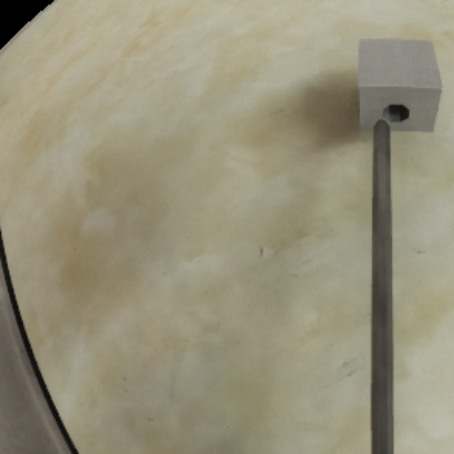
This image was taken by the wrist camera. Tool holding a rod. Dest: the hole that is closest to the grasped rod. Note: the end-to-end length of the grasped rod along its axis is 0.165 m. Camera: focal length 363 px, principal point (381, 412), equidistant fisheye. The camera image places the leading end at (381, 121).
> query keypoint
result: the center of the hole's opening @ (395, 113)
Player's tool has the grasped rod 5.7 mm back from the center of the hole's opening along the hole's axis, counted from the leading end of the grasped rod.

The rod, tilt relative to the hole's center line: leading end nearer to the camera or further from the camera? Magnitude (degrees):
Further, 1°

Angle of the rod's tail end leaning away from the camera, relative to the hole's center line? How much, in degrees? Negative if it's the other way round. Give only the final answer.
-1
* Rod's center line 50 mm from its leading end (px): (381, 253)
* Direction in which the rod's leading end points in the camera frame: [0.00, -1.00, 0.05]
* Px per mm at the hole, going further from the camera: 2.1
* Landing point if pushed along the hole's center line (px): (381, 110)
